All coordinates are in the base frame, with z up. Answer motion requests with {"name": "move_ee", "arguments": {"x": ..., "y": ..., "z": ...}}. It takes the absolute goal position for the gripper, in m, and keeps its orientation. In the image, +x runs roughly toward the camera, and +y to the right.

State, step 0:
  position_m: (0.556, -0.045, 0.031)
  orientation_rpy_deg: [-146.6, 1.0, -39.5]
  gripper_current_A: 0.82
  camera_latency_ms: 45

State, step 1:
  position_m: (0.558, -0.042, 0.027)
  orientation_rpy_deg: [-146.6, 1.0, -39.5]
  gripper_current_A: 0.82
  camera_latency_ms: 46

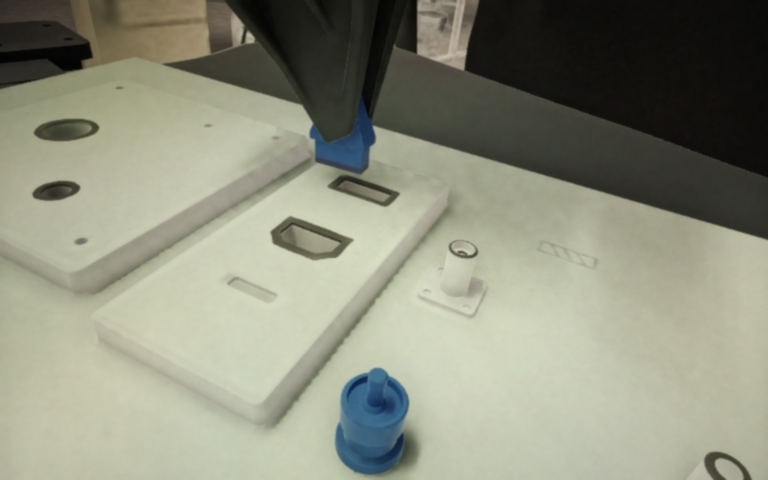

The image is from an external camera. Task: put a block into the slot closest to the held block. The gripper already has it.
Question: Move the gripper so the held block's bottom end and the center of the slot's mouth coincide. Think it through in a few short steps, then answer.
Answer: Now at (0.558, -0.042, 0.027)
Move by (0.007, 0.008, -0.006)
x: 0.558 + 0.007 = 0.565
y: -0.042 + 0.008 = -0.034
z: 0.027 - 0.006 = 0.021
=> {"name": "move_ee", "arguments": {"x": 0.565, "y": -0.034, "z": 0.021}}

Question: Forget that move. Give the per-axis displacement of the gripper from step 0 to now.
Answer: (0.002, 0.003, -0.004)

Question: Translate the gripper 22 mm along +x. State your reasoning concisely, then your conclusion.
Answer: Now at (0.558, -0.042, 0.027)
Move by (0.022, 0.000, 0.000)
x: 0.558 + 0.022 = 0.580
y: -0.042 + 0.000 = -0.042
z: 0.027 + 0.000 = 0.027
=> {"name": "move_ee", "arguments": {"x": 0.580, "y": -0.042, "z": 0.027}}
